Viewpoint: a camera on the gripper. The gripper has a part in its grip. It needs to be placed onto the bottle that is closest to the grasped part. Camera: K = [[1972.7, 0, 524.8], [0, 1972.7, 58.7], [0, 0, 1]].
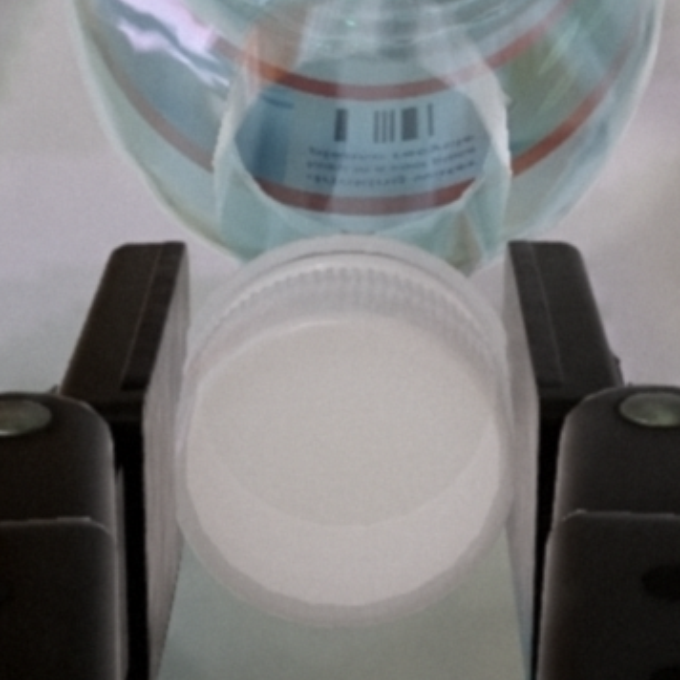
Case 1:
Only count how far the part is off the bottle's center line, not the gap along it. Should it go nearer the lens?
Yes
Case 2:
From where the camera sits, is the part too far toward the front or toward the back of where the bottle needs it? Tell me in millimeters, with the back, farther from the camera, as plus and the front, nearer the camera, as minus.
+16 mm
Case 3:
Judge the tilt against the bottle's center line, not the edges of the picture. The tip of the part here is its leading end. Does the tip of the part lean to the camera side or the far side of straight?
It leans to the far side, by 7°.
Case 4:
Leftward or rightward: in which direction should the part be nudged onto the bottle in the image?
Rightward
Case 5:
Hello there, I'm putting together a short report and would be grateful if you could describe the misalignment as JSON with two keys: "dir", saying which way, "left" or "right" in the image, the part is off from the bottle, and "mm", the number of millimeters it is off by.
{"dir": "left", "mm": 1}
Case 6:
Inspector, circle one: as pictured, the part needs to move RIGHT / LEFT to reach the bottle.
Right
